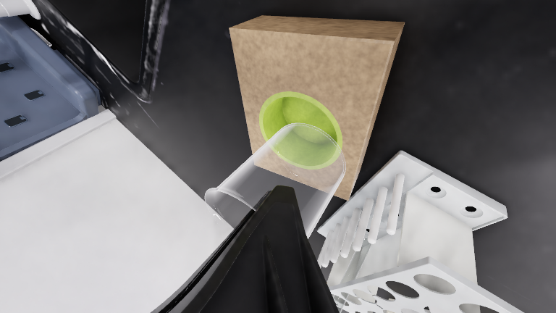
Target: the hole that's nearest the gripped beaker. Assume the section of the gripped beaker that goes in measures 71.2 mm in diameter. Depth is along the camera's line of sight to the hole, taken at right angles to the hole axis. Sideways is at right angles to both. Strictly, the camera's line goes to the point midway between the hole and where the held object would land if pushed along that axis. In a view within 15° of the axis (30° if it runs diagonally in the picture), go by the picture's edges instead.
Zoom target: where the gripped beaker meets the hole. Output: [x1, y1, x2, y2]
[210, 40, 410, 240]
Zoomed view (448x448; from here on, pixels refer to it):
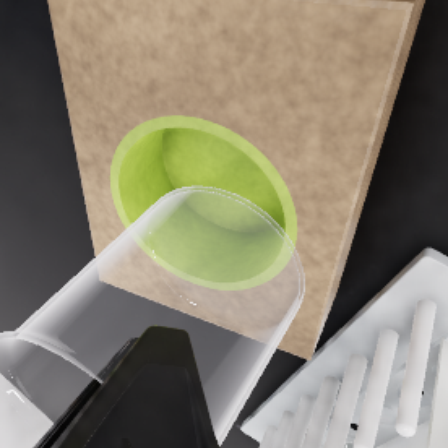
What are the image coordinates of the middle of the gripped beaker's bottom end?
[221, 260]
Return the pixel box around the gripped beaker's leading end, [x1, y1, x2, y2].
[151, 184, 305, 324]
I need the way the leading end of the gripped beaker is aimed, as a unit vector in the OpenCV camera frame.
[0.55, -0.58, 0.60]
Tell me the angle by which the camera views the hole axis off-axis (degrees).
44
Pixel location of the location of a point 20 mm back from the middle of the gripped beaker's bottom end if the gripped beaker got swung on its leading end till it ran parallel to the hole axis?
[200, 292]
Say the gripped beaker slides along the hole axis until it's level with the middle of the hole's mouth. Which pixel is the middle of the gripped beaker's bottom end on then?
[225, 254]
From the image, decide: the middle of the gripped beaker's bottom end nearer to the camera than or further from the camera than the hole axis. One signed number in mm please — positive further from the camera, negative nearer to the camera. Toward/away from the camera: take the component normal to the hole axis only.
9
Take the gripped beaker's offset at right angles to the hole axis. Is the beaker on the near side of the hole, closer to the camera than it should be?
No
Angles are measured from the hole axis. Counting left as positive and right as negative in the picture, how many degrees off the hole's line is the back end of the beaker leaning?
4°
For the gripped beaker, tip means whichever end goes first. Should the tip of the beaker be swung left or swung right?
It should be swung left.
